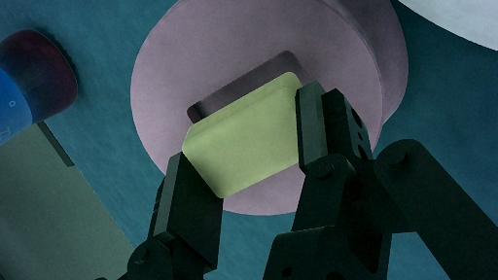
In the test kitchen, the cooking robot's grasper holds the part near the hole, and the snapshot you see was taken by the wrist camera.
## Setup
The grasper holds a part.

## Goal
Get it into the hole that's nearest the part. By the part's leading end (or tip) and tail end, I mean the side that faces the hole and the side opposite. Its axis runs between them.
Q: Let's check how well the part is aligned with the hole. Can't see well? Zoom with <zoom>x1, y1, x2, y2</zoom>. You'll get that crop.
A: <zoom>130, 0, 410, 280</zoom>
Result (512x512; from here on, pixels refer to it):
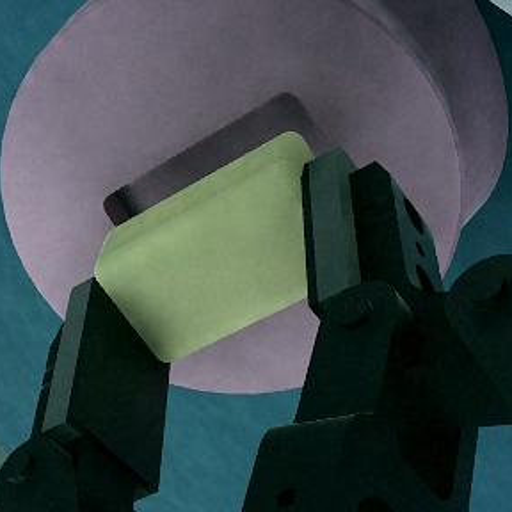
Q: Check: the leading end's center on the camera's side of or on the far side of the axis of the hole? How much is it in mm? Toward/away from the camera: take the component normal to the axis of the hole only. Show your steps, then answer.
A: Leading end at (231, 229), hole at (227, 202)
Gap along the axis ≈ 14.5 mm
Pushed straight in, it lands at (238, 196)
Its miss has a component of 8.2 px towards the camera
Scale that way ≈ 4.63 px/mm
Offset = 8.2 / 4.63 = 1.8 mm
Final answer: 1.8 mm to the camera's side
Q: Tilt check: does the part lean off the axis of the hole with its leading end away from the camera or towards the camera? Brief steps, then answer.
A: Leading end at (231, 229)
10 mm back along its center line: (225, 258)
If it were straight, that would be at (226, 254)
The difference has a component of 4.1 px away from the camera
At about 5.03 px/mm, that's 4.1 / 5.03 = 0.8 mm
Its tail end leans asin(0.8 / 10) = 5° that way, so its leading end points towards the camera
Final answer: Towards
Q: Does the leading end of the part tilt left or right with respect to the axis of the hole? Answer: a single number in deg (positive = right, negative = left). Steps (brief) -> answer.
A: Leading end at (231, 229)
10 mm back along its center line: (225, 258)
If it were straight, that would be at (226, 254)
The difference has a component of 0.2 px left
At about 5.7 px/mm, that's 0.2 / 5.7 = 0.0 mm
Its tail end leans asin(0.0 / 10) = 0° that way
Final answer: 0
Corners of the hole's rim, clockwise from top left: (94, 203), (290, 87), (364, 201), (172, 305)
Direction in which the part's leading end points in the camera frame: [0.12, -0.53, 0.84]
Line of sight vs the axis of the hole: 25°
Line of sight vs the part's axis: 31°
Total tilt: 5°
